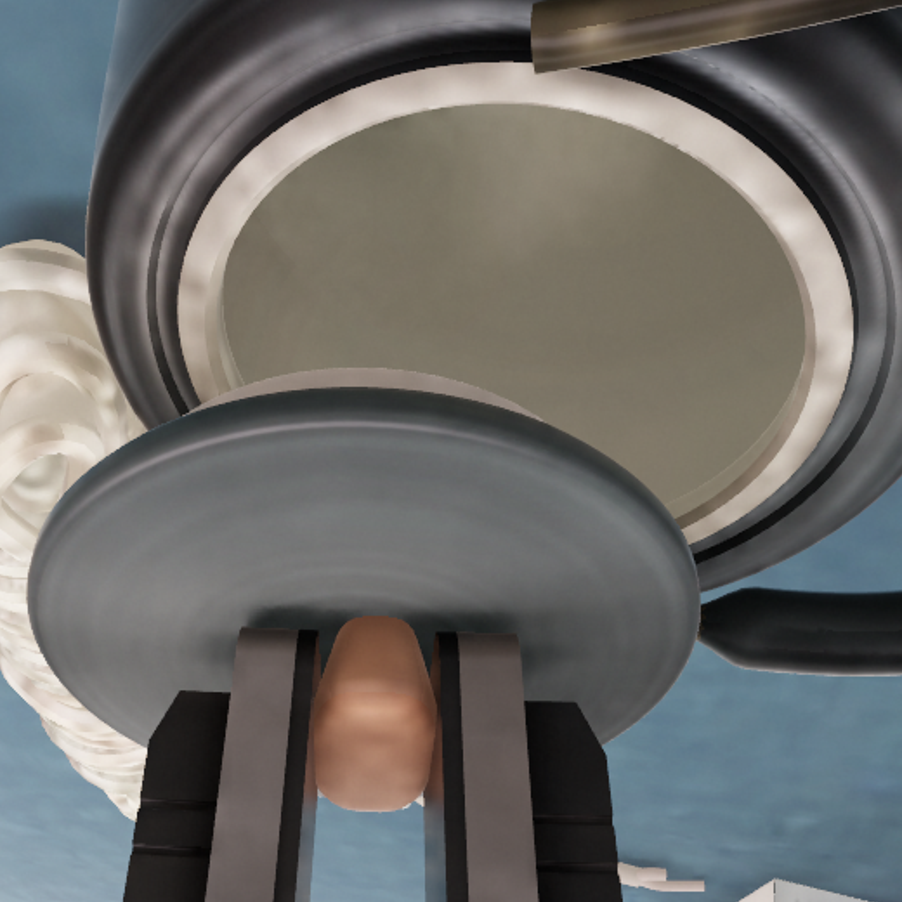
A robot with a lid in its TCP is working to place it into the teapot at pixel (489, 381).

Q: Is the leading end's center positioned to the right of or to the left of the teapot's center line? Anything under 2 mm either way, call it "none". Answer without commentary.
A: left
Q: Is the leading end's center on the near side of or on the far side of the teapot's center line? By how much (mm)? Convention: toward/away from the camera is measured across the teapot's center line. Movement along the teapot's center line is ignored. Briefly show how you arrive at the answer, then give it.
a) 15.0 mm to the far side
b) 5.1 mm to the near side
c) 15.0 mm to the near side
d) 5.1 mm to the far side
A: Leading end at (358, 549), teapot at (489, 381)
Gap along the axis ≈ 10.6 mm
Pushed straight in, it lands at (377, 469)
Its miss has a component of 107.6 px to the far side
Scale that way ≈ 7.19 px/mm
Offset = 107.6 / 7.19 = 15.0 mm
Final answer: a
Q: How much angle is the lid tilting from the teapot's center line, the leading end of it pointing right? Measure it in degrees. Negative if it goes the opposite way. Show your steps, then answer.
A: Leading end at (358, 549)
20 mm back along its center line: (351, 723)
If it were straight, that would be at (315, 722)
The difference has a component of 35.0 px right
At about 11.04 px/mm, that's 35.0 / 11.04 = 3.2 mm
Its tail end leans asin(3.2 / 20) = 9° that way, so its leading end points left
Final answer: -9
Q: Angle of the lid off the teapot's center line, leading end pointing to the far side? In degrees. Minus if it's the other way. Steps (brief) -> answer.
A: If it were straight, the lid would be seen about 53° from end-on
It's seen about 51° from end-on
Its tail end leans 53 - 51 = 2° to the near side, so its leading end points to the far side
Final answer: 2
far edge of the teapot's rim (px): (442, 553)
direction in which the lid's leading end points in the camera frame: [0.07, -0.85, 0.52]
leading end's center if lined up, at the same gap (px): (473, 468)
